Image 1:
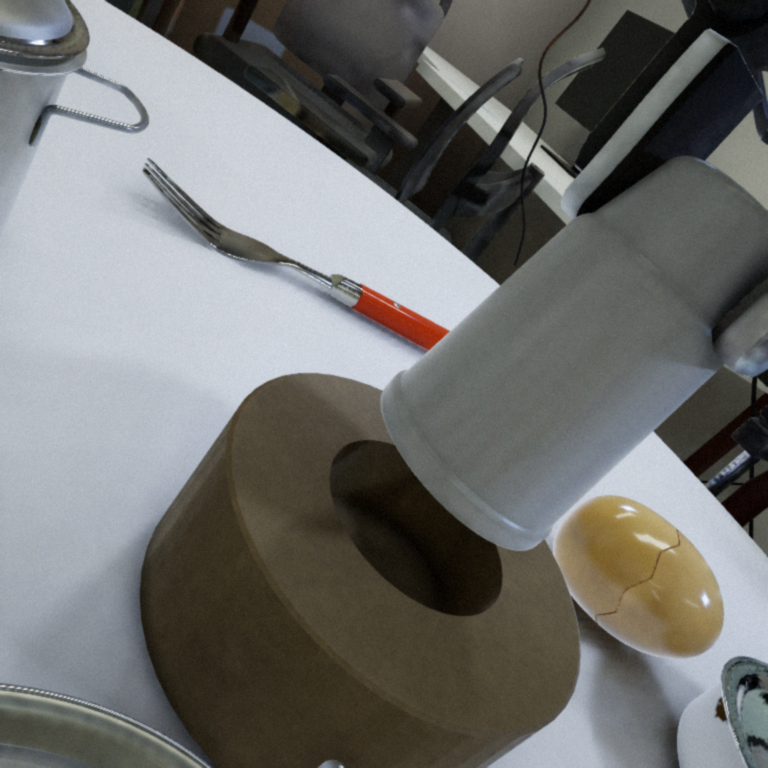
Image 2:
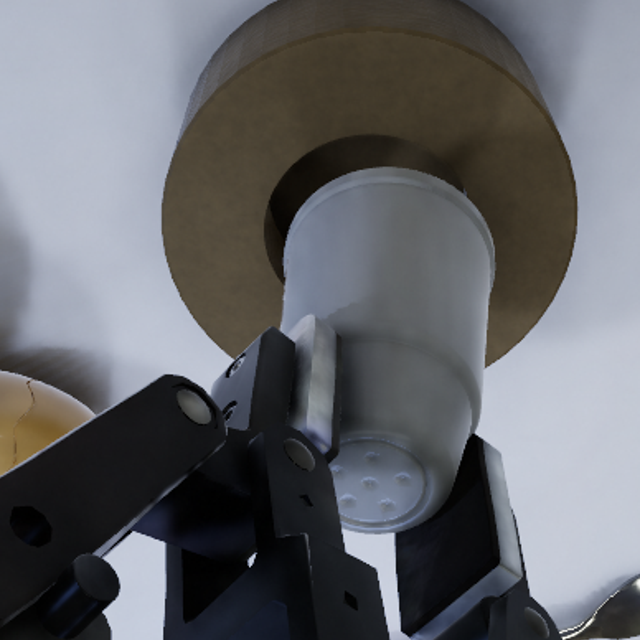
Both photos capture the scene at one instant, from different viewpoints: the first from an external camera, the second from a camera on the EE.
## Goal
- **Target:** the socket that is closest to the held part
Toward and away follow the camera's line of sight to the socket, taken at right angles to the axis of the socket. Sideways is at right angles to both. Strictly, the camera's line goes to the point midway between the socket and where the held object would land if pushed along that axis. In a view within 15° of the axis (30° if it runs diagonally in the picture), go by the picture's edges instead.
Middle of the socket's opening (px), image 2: (368, 233)
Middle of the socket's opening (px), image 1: (419, 520)
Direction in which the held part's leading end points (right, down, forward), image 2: [0.11, -0.59, 0.80]
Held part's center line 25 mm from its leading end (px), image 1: (545, 383)
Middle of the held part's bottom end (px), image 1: (458, 464)
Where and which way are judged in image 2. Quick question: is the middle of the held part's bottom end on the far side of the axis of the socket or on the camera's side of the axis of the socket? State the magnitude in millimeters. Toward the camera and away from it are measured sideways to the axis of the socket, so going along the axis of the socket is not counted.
3.7 mm to the camera's side
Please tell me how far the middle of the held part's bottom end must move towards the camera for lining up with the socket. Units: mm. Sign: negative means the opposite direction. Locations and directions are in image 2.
-3.7
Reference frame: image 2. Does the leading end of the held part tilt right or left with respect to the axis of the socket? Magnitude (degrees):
6° right
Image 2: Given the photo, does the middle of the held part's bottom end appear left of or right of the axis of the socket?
Right
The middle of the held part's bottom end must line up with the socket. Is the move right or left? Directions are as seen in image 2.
Left
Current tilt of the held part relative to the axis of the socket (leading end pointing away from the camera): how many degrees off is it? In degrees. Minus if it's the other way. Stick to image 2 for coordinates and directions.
-5
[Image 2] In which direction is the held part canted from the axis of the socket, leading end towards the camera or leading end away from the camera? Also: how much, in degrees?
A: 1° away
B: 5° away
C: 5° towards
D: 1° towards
C
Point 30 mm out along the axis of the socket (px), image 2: (372, 296)
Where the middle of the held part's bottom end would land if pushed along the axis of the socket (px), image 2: (385, 217)
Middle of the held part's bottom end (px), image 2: (389, 256)
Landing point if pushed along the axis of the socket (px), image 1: (403, 521)
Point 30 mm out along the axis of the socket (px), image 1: (504, 433)
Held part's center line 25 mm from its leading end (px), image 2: (382, 324)
